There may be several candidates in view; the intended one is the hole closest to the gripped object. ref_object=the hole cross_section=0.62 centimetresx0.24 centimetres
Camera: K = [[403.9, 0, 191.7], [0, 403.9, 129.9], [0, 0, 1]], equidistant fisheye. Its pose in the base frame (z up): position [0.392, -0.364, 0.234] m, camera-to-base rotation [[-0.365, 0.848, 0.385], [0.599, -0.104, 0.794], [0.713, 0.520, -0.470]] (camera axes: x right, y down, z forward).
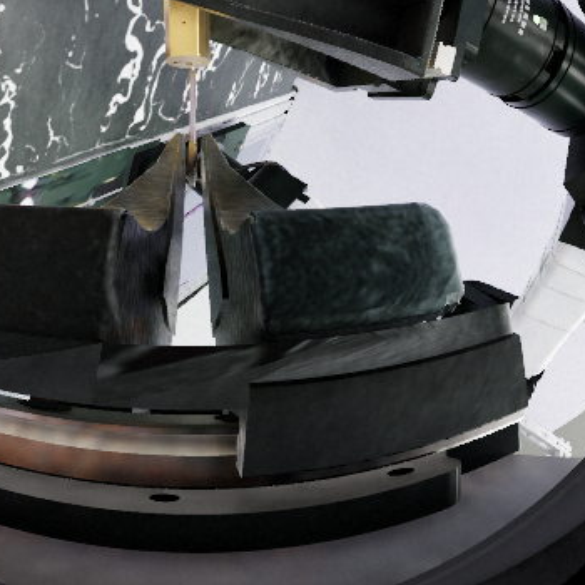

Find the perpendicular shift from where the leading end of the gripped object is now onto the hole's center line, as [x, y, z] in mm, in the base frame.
[0.4, -1.3, -0.8]
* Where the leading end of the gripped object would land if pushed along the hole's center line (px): [192, 63]
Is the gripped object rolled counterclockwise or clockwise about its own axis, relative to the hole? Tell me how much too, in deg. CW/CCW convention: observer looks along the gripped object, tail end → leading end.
Unclear from this view: probably between 32° clockwise and 21° counterclockwise. I'd look again from closer, or from another side.
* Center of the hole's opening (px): [188, 63]
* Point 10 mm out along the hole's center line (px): [188, 91]
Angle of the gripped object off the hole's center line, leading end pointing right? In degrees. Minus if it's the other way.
1
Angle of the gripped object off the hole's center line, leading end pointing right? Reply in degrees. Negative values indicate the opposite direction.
1
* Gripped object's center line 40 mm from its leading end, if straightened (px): [194, 179]
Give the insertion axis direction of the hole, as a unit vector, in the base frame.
[-0.87, 0.03, -0.49]
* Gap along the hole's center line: 2.1 mm
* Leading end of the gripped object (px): [192, 69]
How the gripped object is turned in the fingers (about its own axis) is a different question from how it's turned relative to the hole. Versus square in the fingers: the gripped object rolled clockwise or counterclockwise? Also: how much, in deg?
Can't tell exactly from this view: somewhere between 29° clockwise and 24° counterclockwise. A closer look or another angle would help.
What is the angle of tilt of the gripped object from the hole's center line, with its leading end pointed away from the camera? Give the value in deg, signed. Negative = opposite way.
4
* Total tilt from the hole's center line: 4°
